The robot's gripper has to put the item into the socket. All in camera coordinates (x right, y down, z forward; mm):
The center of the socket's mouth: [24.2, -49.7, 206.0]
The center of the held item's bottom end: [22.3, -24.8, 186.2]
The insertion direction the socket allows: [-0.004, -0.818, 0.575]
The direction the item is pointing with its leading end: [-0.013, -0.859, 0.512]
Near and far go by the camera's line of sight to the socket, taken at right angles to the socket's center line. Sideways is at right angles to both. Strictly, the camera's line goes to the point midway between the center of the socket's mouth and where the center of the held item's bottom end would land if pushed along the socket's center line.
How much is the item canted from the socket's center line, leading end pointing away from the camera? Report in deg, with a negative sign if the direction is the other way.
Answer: -4

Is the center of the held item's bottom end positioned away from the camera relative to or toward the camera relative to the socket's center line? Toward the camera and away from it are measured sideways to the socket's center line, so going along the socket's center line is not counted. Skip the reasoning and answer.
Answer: Toward

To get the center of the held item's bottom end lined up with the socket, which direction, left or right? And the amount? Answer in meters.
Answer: Right, 0.0017 m
